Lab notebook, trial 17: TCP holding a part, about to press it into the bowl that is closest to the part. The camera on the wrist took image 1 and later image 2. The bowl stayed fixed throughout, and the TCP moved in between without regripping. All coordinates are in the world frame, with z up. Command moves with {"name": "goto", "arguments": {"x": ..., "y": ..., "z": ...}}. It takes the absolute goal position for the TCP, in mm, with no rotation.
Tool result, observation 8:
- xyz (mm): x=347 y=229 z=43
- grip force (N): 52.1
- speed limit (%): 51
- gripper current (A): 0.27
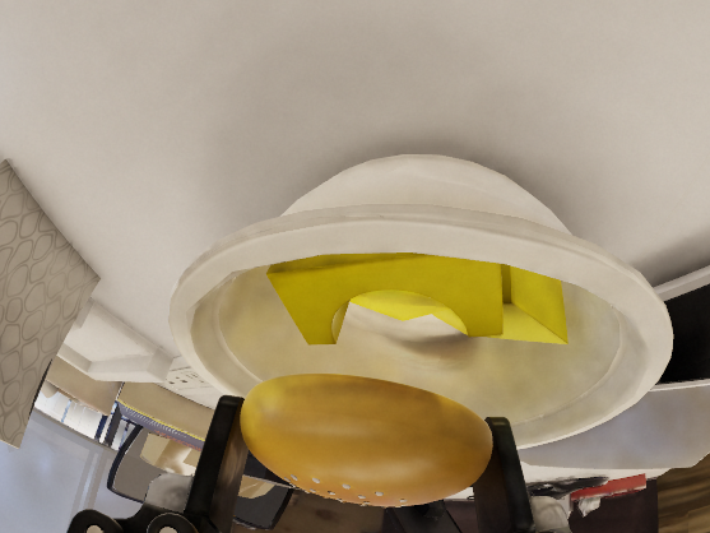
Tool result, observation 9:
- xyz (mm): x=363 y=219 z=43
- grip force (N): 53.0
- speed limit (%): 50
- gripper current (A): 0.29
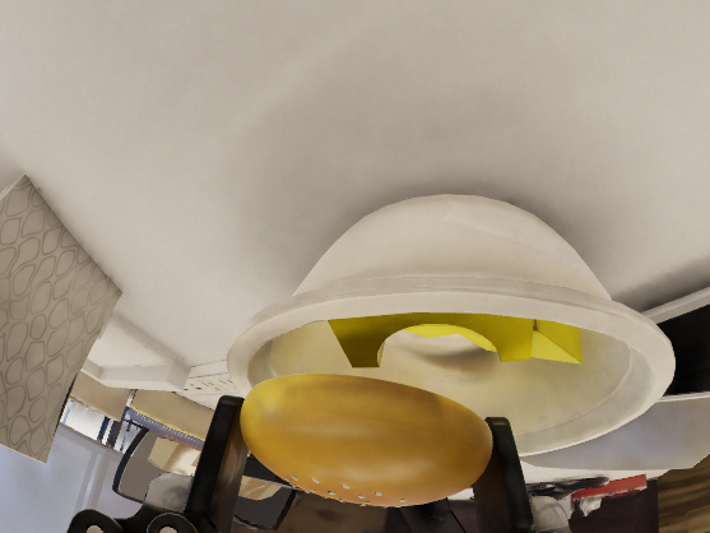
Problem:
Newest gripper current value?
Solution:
0.29 A
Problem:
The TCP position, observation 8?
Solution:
x=347 y=229 z=43
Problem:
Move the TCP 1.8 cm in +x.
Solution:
{"name": "goto", "arguments": {"x": 381, "y": 219, "z": 43}}
